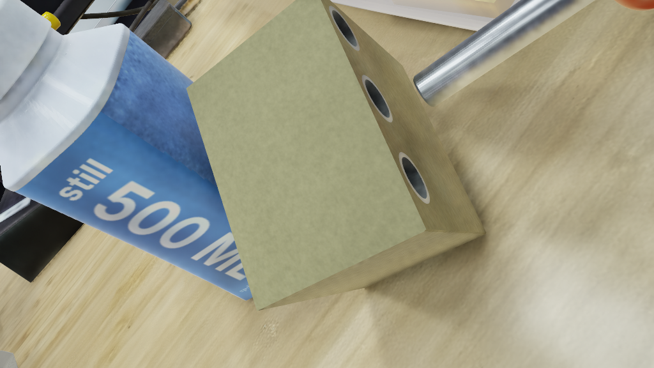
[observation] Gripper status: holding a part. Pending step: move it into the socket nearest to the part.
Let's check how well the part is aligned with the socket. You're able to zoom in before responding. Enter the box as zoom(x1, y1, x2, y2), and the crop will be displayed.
zoom(310, 0, 570, 260)
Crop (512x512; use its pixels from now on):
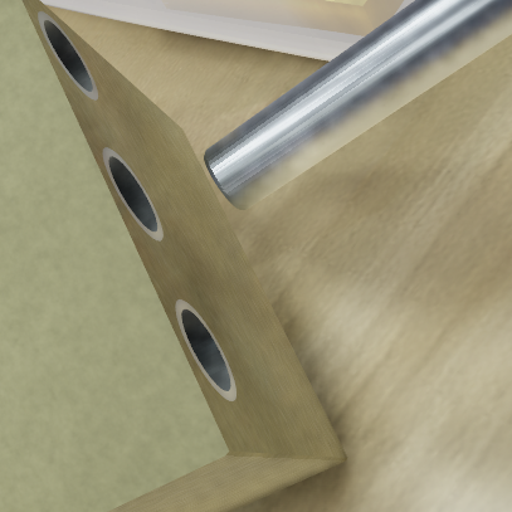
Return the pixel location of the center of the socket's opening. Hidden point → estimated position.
[133, 194]
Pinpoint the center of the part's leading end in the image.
[222, 182]
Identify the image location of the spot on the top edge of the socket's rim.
[110, 156]
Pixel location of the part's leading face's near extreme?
[216, 187]
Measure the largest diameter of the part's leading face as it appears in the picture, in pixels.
72
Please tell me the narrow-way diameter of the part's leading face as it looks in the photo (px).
15
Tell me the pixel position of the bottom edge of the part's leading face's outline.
[243, 212]
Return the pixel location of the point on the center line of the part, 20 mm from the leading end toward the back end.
[350, 94]
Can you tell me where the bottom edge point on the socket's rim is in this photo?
[156, 231]
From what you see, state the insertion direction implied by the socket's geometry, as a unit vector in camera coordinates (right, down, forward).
[-0.79, 0.46, 0.40]
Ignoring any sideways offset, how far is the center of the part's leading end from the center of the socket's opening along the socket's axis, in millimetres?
10.8 mm
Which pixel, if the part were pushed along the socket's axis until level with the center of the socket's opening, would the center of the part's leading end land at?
[158, 222]
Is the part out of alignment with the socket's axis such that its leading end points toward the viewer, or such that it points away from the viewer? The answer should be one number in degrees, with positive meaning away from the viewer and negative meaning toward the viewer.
3.1
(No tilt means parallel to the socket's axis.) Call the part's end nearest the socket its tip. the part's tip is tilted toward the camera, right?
no
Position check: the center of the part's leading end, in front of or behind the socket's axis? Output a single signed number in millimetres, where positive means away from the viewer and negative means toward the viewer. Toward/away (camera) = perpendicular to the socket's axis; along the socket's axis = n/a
4.2
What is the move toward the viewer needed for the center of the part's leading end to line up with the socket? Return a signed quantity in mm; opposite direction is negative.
4.2
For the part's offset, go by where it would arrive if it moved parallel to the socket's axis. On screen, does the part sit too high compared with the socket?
No
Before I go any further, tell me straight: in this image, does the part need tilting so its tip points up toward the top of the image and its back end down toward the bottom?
Yes
